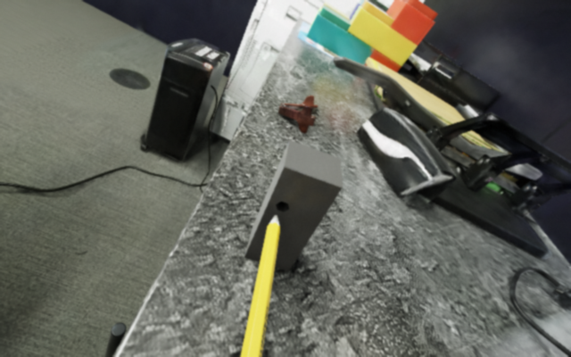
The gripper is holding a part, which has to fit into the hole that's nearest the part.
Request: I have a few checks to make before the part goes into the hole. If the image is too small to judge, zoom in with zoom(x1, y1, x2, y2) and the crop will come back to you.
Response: zoom(230, 170, 330, 270)
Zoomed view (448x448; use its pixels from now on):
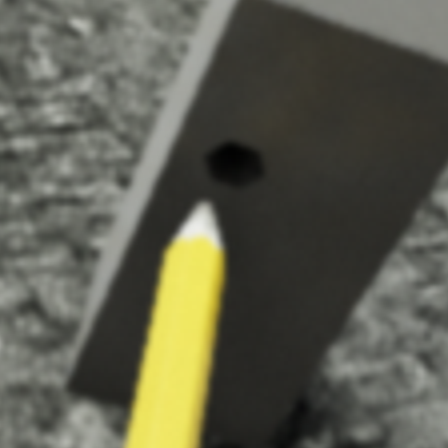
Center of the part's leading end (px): (205, 205)
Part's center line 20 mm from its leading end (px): (186, 309)
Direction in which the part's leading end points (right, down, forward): [0.08, -0.52, 0.85]
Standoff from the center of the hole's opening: 4.8 mm
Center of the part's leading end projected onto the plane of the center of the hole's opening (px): (209, 181)
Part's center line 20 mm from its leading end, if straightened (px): (183, 319)
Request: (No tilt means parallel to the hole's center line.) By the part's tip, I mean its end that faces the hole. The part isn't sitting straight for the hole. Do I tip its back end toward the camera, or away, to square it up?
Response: Away
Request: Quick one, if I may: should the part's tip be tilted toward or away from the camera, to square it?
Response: Toward
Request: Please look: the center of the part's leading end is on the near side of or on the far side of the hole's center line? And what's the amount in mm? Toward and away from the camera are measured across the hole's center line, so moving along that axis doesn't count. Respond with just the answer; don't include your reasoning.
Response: 3.7 mm to the far side
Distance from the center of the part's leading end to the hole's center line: 4.7 mm
